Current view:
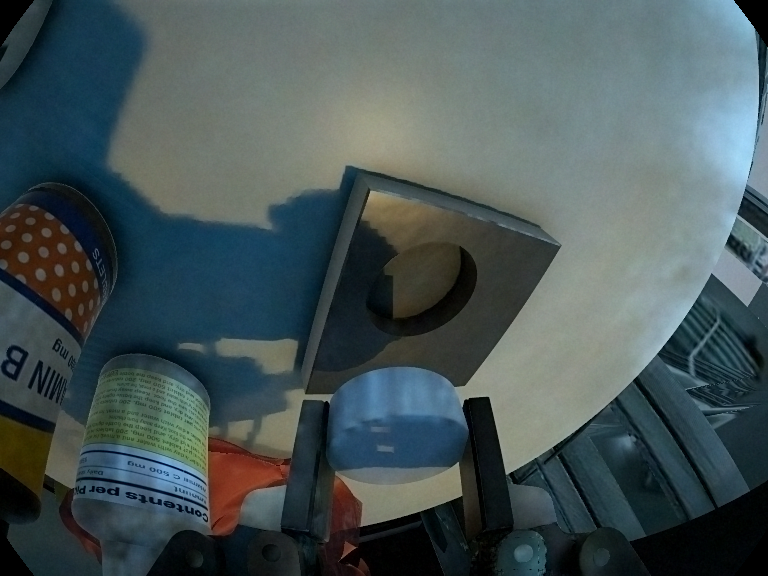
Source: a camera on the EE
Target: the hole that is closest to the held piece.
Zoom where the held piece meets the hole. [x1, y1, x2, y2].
[140, 170, 530, 560]
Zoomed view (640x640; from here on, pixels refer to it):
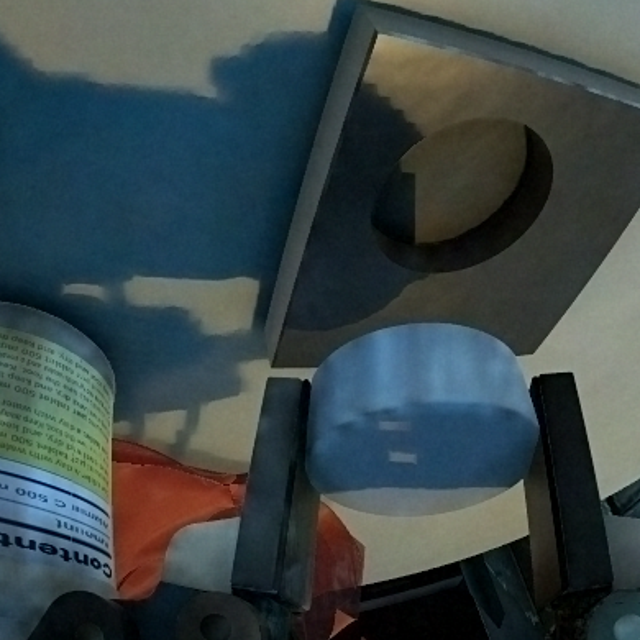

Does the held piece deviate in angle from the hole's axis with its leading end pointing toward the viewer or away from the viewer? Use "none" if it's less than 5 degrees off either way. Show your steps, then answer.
Leading end at (417, 398)
10 mm back along its center line: (422, 443)
If it were straight, that would be at (434, 445)
The difference has a component of 4.8 px toward the viewer
At about 2.18 px/mm, that's 4.8 / 2.18 = 2.2 mm
Its rear end leans asin(2.2 / 10) = 13° that way, so its leading end points away from the viewer
Final answer: Away

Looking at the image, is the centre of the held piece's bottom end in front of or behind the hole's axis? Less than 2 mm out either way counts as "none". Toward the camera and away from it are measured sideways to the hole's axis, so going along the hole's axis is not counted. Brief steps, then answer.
Leading end at (417, 398), hole at (467, 203)
Gap along the axis ≈ 30.5 mm
Pushed straight in, it lands at (374, 280)
Its miss has a component of 30.8 px away from the viewer
Scale that way ≈ 3.16 px/mm
Offset = 30.8 / 3.16 = 9.7 mm
Final answer: Behind

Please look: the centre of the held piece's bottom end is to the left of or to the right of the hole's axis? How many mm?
24.6 mm left

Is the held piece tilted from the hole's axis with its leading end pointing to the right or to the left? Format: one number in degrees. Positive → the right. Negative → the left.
8

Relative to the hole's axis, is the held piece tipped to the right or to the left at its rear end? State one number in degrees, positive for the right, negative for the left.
-8

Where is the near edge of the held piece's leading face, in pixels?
(378, 330)

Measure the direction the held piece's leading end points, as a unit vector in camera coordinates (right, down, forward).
[-0.08, -0.50, 0.86]

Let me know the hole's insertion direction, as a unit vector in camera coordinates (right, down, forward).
[-0.28, -0.61, 0.74]

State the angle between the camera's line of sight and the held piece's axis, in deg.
53
